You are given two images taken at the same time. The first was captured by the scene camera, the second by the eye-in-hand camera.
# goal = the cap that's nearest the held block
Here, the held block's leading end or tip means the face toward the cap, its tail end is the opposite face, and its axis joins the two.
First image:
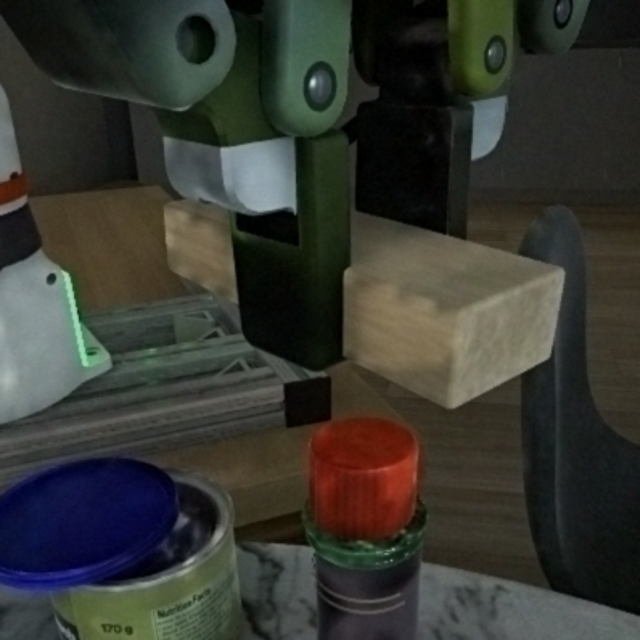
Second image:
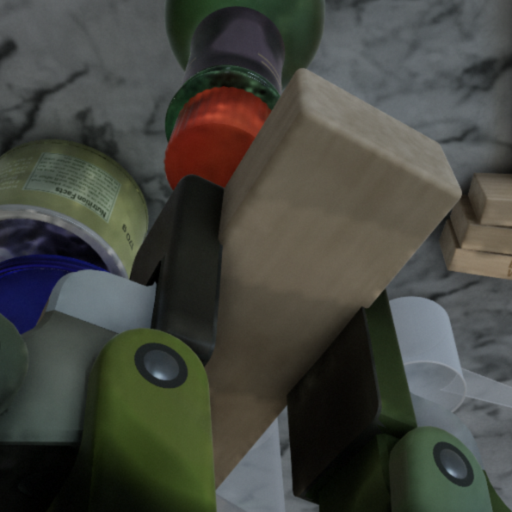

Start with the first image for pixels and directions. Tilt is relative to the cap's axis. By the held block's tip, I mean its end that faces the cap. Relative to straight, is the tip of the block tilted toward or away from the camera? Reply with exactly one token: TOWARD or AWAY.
AWAY

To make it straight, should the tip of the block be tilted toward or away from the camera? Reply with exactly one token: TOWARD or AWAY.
TOWARD

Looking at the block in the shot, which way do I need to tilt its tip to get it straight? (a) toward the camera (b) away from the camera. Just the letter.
a

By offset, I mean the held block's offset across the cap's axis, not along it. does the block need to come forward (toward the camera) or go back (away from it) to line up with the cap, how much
back, 6.0 mm

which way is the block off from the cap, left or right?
left

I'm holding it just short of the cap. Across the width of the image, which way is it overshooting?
To the left.
